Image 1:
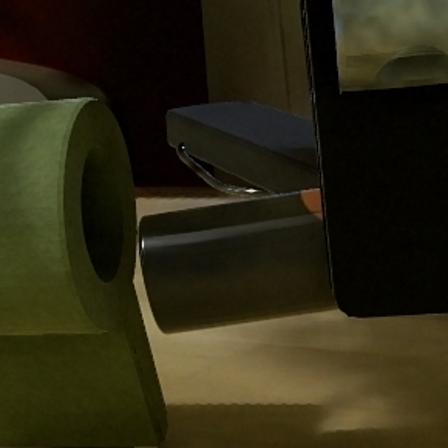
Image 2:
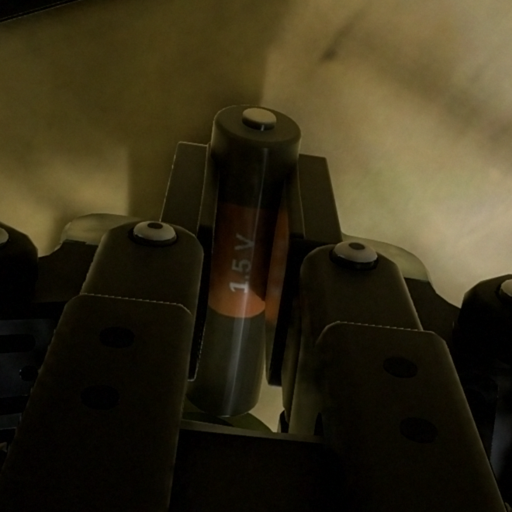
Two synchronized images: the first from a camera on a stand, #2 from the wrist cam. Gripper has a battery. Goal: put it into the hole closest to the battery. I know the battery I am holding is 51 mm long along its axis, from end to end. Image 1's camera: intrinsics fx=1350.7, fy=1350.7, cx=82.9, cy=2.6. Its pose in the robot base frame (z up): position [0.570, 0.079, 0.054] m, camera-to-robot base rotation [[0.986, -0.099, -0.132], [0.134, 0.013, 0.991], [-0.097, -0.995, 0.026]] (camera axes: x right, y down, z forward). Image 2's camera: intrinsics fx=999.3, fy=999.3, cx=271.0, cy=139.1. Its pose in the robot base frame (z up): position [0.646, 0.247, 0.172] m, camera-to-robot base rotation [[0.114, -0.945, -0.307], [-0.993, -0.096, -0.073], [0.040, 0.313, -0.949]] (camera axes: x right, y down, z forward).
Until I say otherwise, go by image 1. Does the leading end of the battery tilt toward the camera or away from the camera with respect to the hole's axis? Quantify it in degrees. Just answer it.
toward, 8°
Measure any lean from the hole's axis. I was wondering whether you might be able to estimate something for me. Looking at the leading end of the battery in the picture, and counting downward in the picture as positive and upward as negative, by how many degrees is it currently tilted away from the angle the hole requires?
+8°
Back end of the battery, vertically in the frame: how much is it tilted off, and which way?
8°, up
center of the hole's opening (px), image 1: [103, 213]
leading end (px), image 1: [146, 276]
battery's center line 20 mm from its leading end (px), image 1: [313, 246]
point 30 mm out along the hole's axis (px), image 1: [353, 200]
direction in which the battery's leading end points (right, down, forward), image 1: [-0.96, 0.21, 0.17]
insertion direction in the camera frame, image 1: [-0.94, 0.10, 0.32]
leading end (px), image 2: [220, 393]
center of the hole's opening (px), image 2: [208, 443]
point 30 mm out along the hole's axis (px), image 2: [264, 283]
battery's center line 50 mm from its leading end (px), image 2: [267, 124]
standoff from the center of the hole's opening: 5 mm
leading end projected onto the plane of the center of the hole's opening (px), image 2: [212, 416]
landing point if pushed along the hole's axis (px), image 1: [108, 278]
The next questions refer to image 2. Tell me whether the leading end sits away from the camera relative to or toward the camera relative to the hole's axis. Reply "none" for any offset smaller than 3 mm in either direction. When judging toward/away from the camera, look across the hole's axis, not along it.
away
